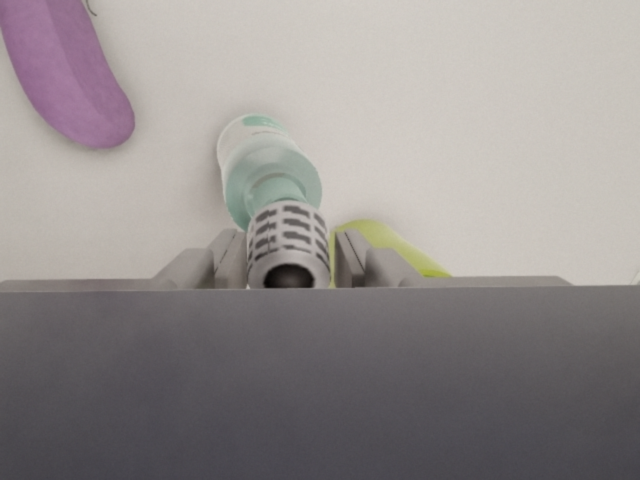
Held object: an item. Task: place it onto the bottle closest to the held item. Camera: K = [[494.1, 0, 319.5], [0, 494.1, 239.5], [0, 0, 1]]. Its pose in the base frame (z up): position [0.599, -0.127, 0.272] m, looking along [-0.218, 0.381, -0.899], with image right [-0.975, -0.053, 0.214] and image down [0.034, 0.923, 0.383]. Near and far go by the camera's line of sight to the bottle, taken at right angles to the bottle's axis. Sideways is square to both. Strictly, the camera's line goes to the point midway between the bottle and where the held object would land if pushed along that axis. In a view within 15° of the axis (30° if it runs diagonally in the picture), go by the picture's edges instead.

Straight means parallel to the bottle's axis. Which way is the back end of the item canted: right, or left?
It's canted left.
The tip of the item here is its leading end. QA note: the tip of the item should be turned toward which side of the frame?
Left
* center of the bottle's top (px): (285, 220)
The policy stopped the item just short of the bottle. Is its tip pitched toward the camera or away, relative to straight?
Its tip is pitched toward the camera.
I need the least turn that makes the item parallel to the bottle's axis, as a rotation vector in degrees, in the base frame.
[17, -8, 0]
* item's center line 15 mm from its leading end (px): (289, 263)
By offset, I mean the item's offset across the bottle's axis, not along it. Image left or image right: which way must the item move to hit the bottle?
Image right
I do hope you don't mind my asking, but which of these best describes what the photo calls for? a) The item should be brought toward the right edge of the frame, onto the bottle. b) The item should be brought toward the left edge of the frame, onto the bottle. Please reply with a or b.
a
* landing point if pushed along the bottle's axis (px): (283, 221)
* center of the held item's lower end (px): (288, 233)
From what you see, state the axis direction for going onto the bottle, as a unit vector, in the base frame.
[0.00, 0.00, -1.00]
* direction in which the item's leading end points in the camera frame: [-0.05, -0.64, 0.77]
